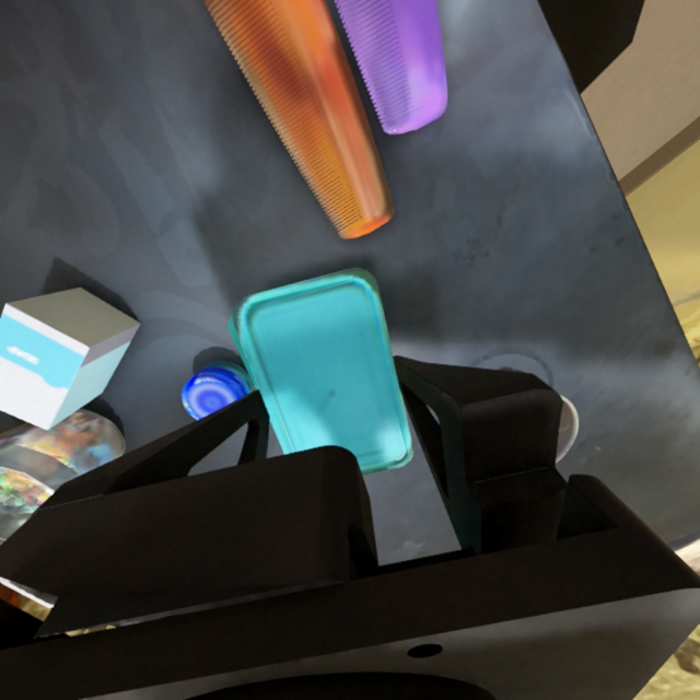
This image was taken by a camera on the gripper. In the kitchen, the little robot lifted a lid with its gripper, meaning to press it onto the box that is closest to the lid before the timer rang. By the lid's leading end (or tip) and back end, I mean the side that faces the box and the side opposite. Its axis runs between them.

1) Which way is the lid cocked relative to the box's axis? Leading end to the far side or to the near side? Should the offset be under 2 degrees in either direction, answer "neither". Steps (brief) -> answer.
If it were straight, the lid would be seen about 32° from end-on
It's seen about 25° from end-on
Its back end leans 32 - 25 = 7° to the near side, so its leading end points to the far side
Final answer: far side

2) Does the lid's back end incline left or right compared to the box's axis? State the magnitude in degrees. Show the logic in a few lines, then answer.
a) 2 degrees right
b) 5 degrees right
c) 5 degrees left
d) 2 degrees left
Leading end at [331, 386]
10 mm back along its center line: [330, 395]
If it were straight, that would be at [330, 397]
The difference has a component of 0.9 px left
At about 2.07 px/mm, that's 0.9 / 2.07 = 0.4 mm
Its back end leans asin(0.4 / 10) = 2° that way, so its leading end points right
Final answer: d

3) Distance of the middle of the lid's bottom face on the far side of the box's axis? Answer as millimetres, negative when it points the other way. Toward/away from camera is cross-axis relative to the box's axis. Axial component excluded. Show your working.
Leading end at [331, 386], box at [316, 387]
Gap along the axis ≈ 14.1 mm
Pushed straight on, it lands at [331, 373]
Its miss has a component of 15.3 px to the near side
Scale that way ≈ 1.51 px/mm
Offset = 15.3 / 1.51 = 10.1 mm
Final answer: -10.1
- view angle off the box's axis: 32 degrees
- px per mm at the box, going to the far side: 1.5
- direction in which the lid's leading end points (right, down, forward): [-0.02, -0.29, 0.96]
